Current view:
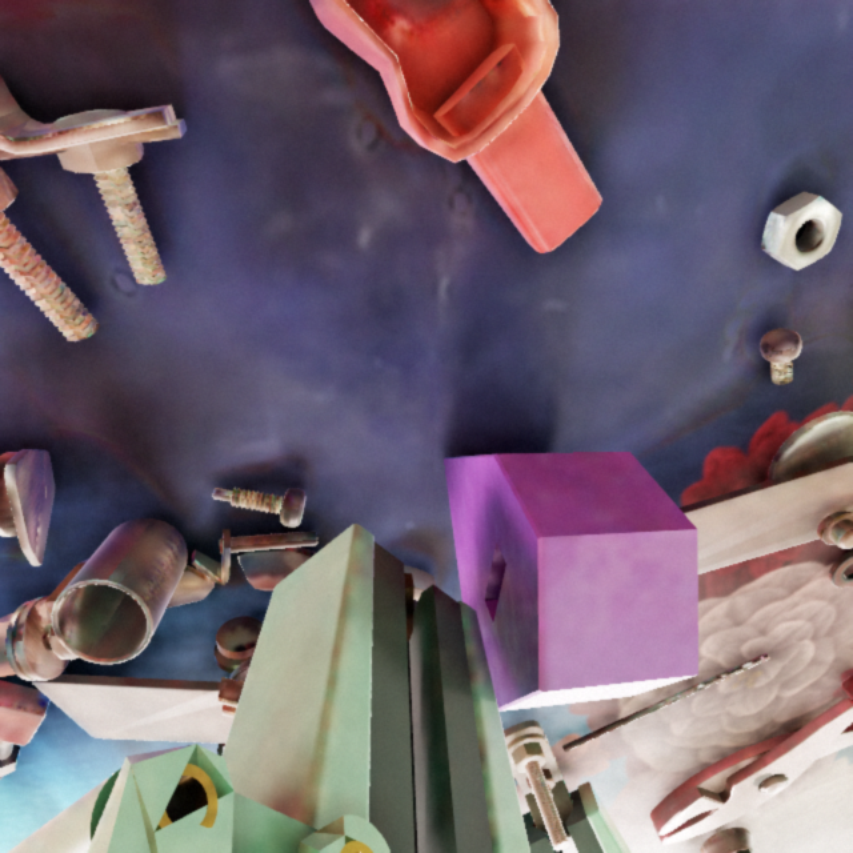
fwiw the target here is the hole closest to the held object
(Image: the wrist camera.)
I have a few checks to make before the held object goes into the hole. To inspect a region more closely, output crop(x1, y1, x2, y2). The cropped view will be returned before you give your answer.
crop(380, 480, 600, 700)
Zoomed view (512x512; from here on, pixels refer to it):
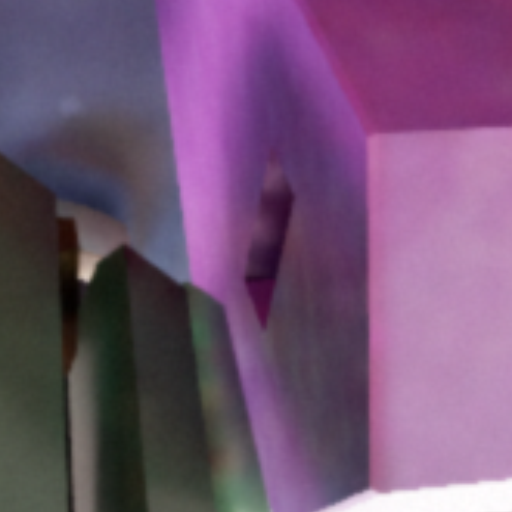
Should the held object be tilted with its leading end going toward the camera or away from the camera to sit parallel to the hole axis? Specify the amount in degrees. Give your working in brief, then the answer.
If it were straight, the held object would be seen about 79° from end-on
It's seen about 85° from end-on
Its rear end leans 85 - 79 = 6° away from the camera, so its leading end points toward the camera
So: Away, 6°
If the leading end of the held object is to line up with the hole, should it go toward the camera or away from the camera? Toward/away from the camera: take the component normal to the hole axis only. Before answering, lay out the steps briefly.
Leading end at [75, 297], hole at [267, 240]
Gap along the axis ≈ 13.8 mm
Pushed straight in, it lands at [239, 285]
Its miss has a component of 32.2 px away from the camera
Scale that way ≈ 3.87 px/mm
Offset = 32.2 / 3.87 = 8.3 mm
So: Toward
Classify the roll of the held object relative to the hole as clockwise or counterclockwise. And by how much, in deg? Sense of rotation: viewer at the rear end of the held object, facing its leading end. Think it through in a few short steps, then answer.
Across its leading end, its midline runs from [74, 359] to [76, 232]
Matched to the hole, that would run from [73, 355] to [77, 236]
So it's rolled about 4° counterclockwise
So: Counterclockwise, 4°
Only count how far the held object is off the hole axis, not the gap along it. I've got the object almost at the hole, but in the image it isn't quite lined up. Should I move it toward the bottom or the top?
top
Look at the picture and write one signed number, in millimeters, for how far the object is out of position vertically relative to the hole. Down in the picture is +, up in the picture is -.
+3.3 mm
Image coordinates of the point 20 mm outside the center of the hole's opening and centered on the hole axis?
[12, 257]
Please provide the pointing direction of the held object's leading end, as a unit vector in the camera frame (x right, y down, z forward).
[0.99, -0.03, 0.13]
